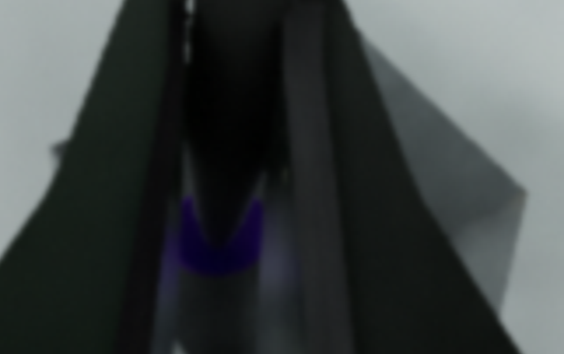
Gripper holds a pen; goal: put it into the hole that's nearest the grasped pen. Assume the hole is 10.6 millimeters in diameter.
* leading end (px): (218, 238)
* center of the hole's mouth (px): (219, 230)
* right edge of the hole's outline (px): (269, 227)
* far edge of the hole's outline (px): (218, 190)
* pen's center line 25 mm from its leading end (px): (237, 63)
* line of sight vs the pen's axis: 39°
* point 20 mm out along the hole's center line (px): (217, 95)
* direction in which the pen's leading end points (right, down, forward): [-0.15, 0.82, 0.55]
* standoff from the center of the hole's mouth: 0.7 mm
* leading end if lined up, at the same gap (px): (219, 226)
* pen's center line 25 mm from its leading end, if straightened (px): (215, 64)
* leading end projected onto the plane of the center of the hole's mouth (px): (218, 242)
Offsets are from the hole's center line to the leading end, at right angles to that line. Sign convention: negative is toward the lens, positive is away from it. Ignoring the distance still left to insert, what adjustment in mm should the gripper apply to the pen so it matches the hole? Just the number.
1.6
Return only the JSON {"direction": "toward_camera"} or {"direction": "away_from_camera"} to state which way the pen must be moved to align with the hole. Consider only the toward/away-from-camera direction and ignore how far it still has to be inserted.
{"direction": "away_from_camera"}
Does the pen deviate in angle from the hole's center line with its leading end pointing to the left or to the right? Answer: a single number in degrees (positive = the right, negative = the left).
-5
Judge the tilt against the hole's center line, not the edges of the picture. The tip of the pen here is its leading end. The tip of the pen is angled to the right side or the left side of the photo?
It is angled to the left side.
